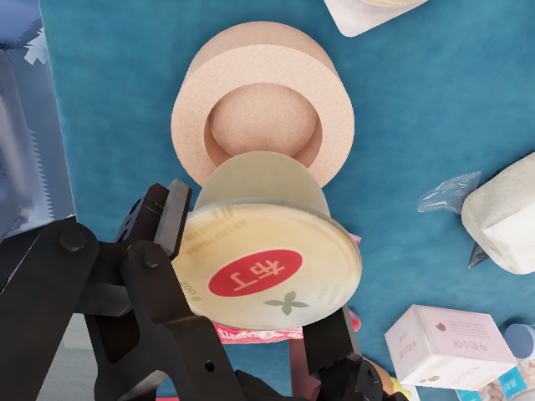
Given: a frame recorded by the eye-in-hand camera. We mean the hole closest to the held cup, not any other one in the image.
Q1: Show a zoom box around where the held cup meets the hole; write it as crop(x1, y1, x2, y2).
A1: crop(100, 0, 420, 320)
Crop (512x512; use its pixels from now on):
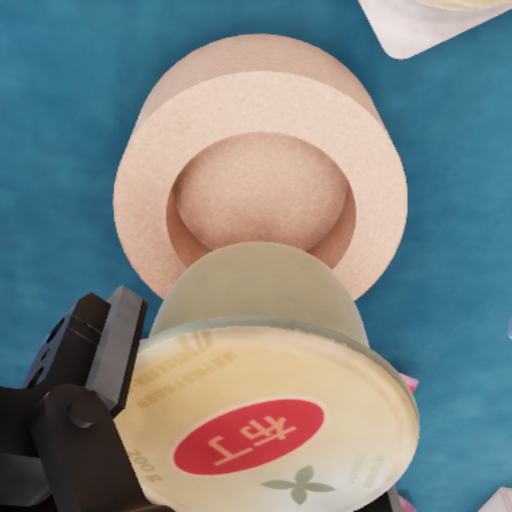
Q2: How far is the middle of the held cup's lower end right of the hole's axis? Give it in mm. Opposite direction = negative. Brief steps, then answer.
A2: Leading end at (260, 313), hole at (261, 224)
Gap along the axis ≈ 32.1 mm
Pushed straight in, it lands at (259, 254)
Its miss has a component of 3.5 px left
Scale that way ≈ 2.92 px/mm
Offset = 3.5 / 2.92 = 1.2 mm
Answer: -1.2
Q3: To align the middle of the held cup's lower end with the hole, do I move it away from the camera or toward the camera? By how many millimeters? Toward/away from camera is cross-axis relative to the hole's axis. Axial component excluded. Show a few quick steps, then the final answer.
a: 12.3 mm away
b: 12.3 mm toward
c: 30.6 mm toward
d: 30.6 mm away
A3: Leading end at (260, 313), hole at (261, 224)
Gap along the axis ≈ 32.1 mm
Pushed straight in, it lands at (259, 254)
Its miss has a component of 30.6 px away from the camera
Scale that way ≈ 2.49 px/mm
Offset = 30.6 / 2.49 = 12.3 mm
Answer: b
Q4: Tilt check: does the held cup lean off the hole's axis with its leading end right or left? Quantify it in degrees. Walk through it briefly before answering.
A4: Leading end at (260, 313)
50 mm back along its center line: (254, 447)
If it were straight, that would be at (264, 447)
The difference has a component of 10.0 px left
At about 4.2 px/mm, that's 10.0 / 4.2 = 2.4 mm
Its tail end leans asin(2.4 / 50) = 3° that way, so its leading end points right
Answer: 3° right
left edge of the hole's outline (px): (166, 227)
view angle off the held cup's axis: 40°
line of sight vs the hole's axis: 31°
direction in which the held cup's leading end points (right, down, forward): [0.02, -0.65, 0.76]
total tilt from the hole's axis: 3°
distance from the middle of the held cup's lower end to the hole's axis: 12.3 mm
